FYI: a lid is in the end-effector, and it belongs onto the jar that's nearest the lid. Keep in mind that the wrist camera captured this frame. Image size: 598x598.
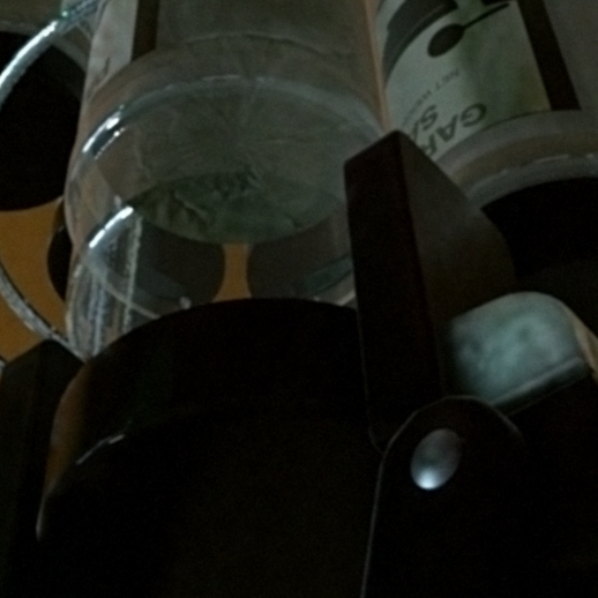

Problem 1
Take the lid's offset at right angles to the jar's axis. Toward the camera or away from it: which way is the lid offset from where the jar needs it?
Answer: Toward
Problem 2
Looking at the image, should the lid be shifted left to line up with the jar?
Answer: Yes
